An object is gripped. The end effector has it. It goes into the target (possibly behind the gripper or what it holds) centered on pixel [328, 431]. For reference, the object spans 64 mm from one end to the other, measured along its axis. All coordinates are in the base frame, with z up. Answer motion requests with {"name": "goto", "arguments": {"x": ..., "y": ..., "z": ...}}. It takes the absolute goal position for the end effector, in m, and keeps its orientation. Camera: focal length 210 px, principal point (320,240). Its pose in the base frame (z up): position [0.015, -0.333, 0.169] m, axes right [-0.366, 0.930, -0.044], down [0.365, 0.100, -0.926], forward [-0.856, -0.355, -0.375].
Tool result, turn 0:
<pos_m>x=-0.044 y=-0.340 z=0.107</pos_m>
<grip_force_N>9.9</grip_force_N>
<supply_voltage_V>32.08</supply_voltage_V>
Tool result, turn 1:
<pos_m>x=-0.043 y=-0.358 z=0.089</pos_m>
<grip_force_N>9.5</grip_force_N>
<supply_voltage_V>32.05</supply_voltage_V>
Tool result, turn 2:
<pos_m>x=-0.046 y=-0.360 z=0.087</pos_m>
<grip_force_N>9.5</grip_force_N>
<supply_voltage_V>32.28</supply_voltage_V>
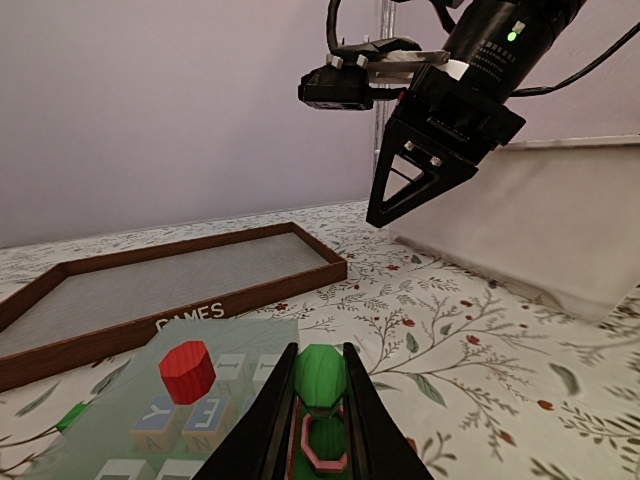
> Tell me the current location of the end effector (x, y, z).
x=-0.046 y=-0.360 z=0.087
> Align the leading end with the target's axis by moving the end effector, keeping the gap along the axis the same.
{"name": "goto", "arguments": {"x": -0.037, "y": -0.353, "z": 0.087}}
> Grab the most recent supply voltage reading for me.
32.28 V
